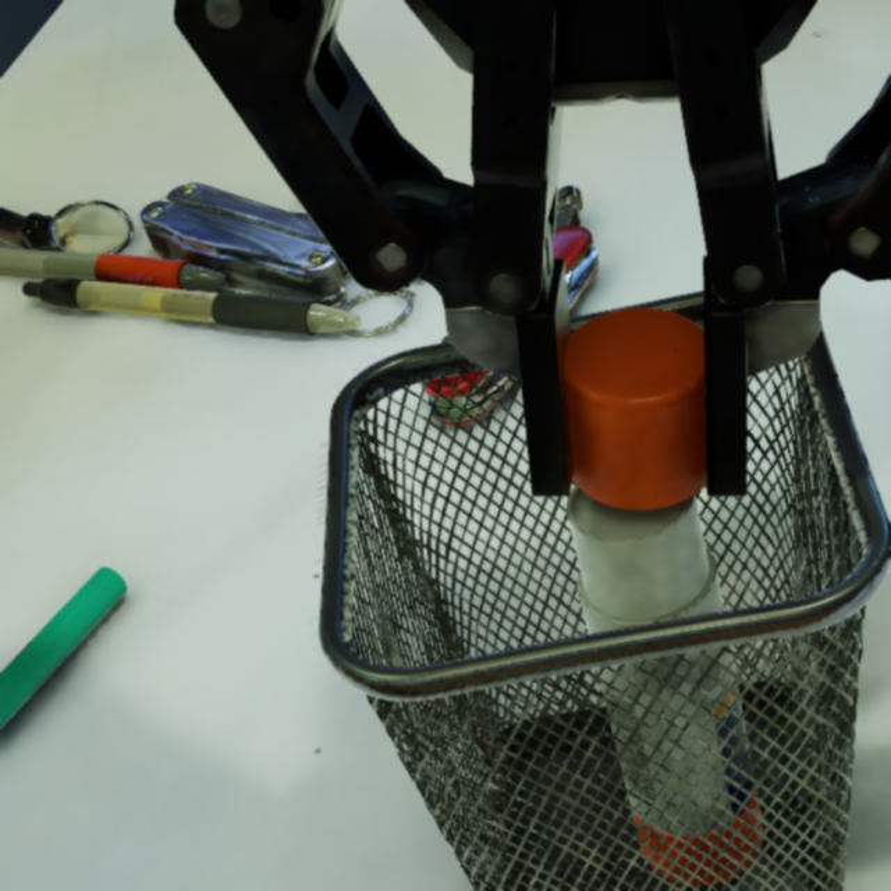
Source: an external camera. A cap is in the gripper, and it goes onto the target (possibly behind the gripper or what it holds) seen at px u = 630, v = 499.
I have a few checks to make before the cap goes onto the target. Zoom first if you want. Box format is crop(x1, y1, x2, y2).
crop(500, 320, 850, 670)
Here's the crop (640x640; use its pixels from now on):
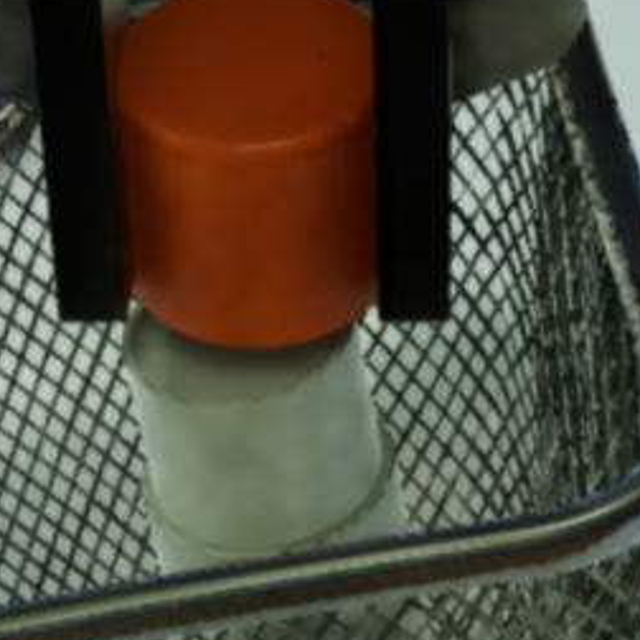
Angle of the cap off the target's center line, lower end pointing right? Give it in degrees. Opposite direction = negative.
-6
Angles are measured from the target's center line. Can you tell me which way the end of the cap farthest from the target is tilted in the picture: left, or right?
Right
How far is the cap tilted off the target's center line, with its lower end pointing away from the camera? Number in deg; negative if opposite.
4
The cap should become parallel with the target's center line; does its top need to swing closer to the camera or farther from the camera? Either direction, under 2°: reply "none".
farther
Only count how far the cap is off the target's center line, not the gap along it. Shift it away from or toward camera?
Toward
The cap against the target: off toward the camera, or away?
away
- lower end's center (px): (260, 254)
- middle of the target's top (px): (237, 327)
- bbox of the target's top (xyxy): [122, 252, 355, 407]
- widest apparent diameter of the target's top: 234 px
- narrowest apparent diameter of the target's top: 148 px
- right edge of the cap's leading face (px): (396, 236)
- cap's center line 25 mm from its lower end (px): (248, 60)
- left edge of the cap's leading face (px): (125, 271)
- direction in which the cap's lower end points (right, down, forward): [0.12, 0.74, 0.66]
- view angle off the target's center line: 50°
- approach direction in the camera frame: [0.22, 0.77, 0.60]
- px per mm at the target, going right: 9.9
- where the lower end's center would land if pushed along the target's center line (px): (271, 306)
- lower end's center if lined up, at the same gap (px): (226, 275)
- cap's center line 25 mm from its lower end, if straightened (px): (220, 53)
